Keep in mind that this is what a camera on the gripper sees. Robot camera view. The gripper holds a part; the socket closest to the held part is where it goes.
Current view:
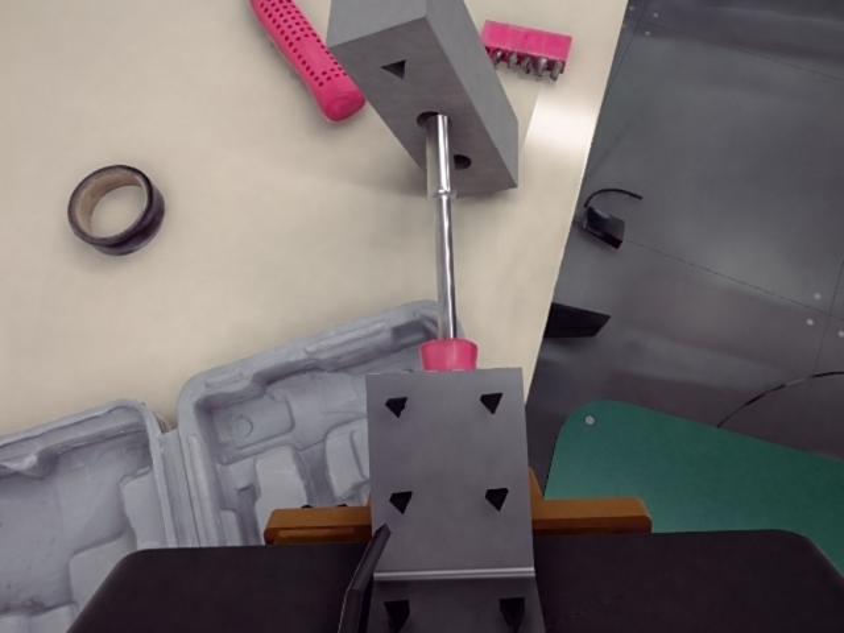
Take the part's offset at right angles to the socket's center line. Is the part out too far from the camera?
No

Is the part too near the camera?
Yes

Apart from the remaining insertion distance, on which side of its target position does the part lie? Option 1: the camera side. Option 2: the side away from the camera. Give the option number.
1

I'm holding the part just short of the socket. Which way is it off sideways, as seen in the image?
Right.

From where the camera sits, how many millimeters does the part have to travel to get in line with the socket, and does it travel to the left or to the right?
3.0 mm, to the left

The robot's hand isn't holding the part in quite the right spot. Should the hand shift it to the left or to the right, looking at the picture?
It should shift it to the left.

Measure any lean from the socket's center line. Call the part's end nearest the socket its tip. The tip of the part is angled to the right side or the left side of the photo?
It is angled to the left side.

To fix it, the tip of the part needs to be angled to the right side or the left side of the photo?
It needs to be angled to the right side.

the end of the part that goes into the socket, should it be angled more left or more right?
right
